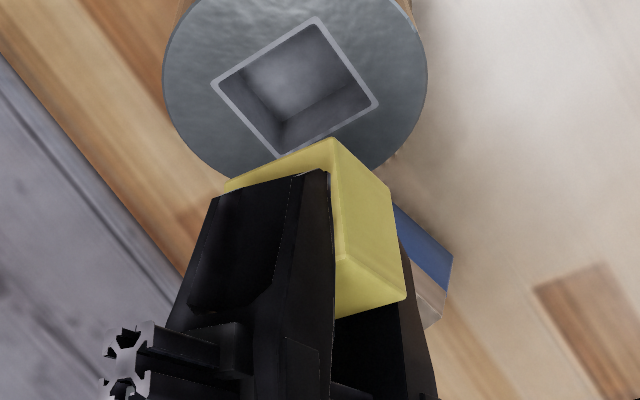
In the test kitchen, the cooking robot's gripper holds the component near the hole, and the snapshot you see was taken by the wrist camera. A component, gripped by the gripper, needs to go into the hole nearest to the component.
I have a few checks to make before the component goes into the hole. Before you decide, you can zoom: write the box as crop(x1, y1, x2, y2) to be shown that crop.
crop(190, 0, 550, 360)
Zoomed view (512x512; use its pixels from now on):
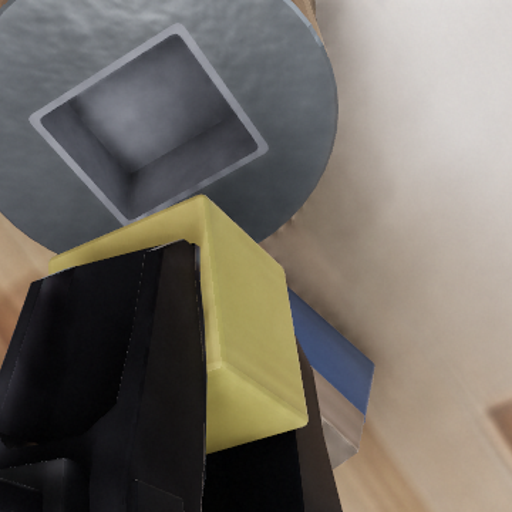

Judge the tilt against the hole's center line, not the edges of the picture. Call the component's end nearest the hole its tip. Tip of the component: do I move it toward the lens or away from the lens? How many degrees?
Away from the lens, 18°

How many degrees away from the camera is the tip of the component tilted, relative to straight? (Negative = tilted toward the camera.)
-18°

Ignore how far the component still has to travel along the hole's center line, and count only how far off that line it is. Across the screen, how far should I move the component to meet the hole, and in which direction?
2.1 mm to the left

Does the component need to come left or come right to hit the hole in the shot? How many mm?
Left, 2.1 mm

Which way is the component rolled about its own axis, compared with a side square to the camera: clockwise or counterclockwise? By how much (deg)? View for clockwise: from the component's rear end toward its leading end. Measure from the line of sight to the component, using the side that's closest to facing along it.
30° counterclockwise

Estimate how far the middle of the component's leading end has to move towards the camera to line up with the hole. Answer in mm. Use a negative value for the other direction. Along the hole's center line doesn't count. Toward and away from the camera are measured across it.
0.8

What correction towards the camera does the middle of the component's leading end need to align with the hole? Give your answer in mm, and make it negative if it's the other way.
0.8

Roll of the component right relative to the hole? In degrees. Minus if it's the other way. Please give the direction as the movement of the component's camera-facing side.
0

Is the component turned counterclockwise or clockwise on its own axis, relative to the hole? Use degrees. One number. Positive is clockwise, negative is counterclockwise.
0

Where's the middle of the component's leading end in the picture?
[168, 262]

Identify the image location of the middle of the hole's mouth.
[151, 134]

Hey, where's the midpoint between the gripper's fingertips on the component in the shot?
[186, 306]

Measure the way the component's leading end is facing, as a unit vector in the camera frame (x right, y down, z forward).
[-0.08, -0.86, 0.51]

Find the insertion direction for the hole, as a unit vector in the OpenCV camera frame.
[-0.05, -0.67, 0.74]

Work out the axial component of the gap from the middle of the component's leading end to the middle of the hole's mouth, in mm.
37.4

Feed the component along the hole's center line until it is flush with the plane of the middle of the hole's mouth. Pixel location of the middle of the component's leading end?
[162, 137]
